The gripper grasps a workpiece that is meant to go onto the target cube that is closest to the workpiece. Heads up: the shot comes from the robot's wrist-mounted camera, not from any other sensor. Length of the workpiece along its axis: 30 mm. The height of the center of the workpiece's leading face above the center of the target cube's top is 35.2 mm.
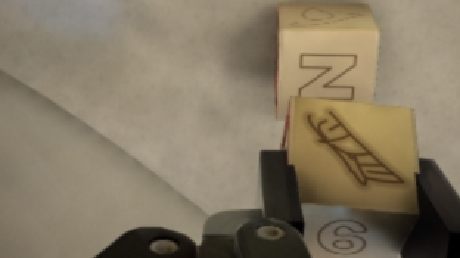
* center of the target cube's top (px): (327, 77)
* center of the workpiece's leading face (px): (341, 136)
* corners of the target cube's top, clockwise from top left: (278, 28), (381, 30), (372, 123), (275, 121)
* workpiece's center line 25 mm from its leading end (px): (342, 223)
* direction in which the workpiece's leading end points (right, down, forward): [0.06, -0.80, 0.60]
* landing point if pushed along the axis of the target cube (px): (329, 84)
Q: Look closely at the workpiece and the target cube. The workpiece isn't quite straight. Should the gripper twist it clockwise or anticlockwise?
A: anticlockwise
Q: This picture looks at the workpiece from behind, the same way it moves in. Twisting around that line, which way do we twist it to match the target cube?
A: Counterclockwise.
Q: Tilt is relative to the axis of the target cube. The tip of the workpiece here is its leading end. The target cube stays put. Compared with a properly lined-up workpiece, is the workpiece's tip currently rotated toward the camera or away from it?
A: The tip is rotated 26.4° toward the camera.
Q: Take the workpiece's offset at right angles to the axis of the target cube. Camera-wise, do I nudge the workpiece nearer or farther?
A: nearer
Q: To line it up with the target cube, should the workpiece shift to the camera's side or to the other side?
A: the camera's side
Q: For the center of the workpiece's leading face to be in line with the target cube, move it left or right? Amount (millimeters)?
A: 0 mm
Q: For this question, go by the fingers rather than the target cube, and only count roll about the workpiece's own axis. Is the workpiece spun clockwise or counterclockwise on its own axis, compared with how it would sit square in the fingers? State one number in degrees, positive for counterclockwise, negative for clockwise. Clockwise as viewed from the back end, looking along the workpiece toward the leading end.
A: 0.0
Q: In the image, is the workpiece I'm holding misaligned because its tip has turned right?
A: Yes
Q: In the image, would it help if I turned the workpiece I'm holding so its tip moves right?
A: No
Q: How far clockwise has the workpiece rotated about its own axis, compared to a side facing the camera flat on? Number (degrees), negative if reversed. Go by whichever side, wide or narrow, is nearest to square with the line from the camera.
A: 11.0
